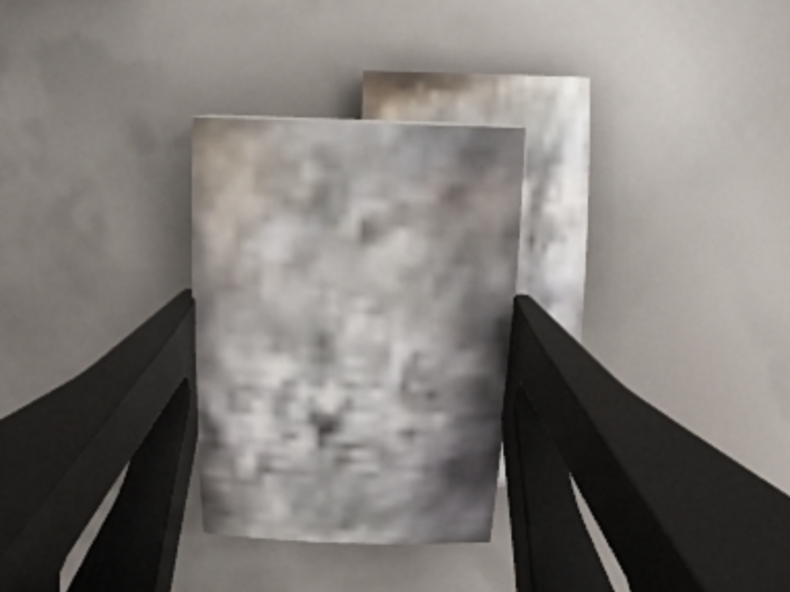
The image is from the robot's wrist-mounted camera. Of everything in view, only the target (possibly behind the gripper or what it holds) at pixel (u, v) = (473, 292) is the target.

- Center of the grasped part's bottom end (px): (352, 331)
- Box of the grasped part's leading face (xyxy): [210, 114, 509, 506]
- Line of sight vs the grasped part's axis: 19°

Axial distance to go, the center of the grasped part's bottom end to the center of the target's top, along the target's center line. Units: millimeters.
Hard to tell when looking along the axis: about 5 to 19 mm. A look from the side would help.
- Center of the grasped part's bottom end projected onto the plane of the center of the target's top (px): (354, 320)

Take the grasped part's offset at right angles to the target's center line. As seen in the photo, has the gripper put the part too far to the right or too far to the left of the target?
It has put it too far to the left.

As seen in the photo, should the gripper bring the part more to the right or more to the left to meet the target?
It should bring it more to the right.

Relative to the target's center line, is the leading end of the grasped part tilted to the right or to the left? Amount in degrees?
1° left

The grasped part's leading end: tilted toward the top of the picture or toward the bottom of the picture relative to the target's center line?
Up

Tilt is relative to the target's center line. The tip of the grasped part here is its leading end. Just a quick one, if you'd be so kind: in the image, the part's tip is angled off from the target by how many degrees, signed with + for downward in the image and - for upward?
-5°

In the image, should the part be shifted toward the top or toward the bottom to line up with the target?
Toward the top

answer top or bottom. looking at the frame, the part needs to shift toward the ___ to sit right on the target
top
